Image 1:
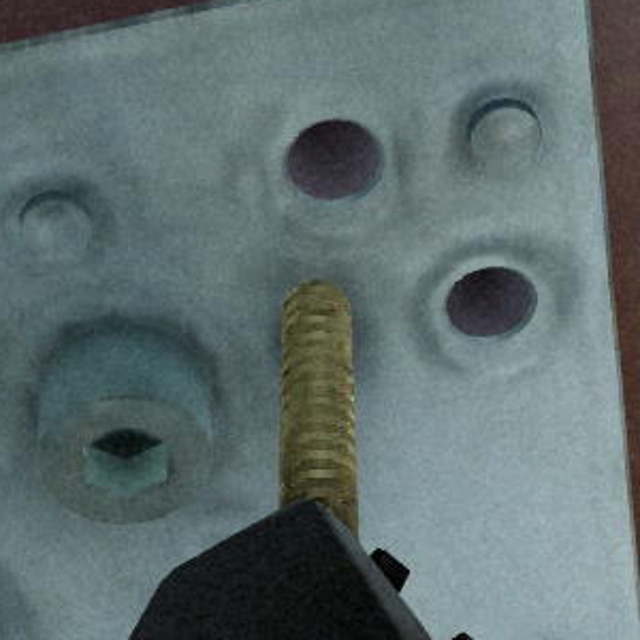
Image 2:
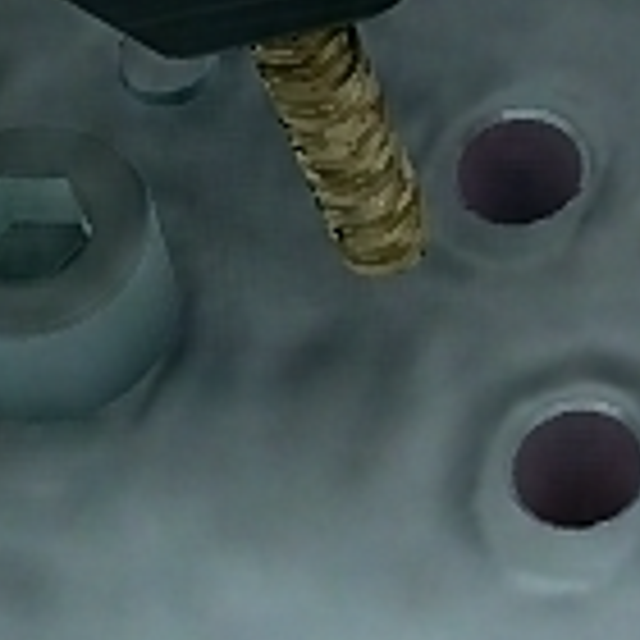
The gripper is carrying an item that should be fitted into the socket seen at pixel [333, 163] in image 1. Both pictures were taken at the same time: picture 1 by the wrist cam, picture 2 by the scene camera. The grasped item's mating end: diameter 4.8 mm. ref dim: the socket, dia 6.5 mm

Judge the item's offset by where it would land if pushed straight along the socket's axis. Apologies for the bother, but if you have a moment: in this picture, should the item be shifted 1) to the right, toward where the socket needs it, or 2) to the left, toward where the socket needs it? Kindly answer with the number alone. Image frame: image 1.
1
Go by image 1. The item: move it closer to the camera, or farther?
Closer
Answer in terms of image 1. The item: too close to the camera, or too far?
Too far
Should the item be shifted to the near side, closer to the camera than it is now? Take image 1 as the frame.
Yes
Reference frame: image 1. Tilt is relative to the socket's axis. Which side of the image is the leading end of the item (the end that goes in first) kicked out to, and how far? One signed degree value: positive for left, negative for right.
-6°
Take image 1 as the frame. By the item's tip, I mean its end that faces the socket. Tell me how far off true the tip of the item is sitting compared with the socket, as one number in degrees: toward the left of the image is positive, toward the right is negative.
-6°
